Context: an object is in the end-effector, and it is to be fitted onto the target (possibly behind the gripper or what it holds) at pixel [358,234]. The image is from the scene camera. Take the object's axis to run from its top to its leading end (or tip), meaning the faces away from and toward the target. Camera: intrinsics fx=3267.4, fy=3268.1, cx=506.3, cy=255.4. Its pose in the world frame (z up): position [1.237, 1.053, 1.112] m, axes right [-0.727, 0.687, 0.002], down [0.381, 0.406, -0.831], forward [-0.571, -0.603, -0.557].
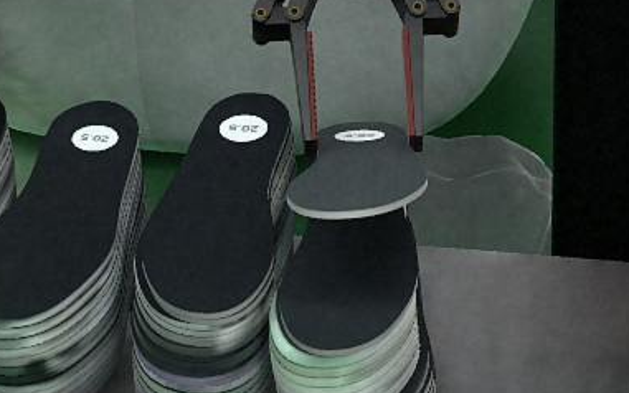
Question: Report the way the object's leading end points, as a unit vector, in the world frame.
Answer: [0.21, 0.26, -0.94]

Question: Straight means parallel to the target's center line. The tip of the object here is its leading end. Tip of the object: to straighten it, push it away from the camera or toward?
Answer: Away

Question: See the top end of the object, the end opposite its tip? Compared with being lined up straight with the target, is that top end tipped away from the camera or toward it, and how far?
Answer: Away from the camera, 19 degrees.

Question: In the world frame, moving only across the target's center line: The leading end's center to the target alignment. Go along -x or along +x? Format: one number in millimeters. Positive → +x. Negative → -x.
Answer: +7.9

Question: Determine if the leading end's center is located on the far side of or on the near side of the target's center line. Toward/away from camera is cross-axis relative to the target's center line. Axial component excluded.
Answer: far side

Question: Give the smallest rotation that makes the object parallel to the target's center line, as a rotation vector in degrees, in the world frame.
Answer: [-15, 12, 0]

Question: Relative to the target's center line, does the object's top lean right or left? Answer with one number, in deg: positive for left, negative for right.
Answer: +1

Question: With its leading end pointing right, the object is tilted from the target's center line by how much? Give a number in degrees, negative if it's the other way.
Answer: +1

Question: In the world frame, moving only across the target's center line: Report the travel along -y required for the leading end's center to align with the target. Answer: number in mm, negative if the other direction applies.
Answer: -0.2
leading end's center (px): (366, 170)
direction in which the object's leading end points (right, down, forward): [0.03, 0.97, 0.25]
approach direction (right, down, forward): [0.00, 0.83, 0.56]
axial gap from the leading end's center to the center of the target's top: 39.7 mm
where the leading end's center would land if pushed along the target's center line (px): (368, 229)
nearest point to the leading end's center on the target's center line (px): (356, 176)
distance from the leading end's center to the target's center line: 7.9 mm
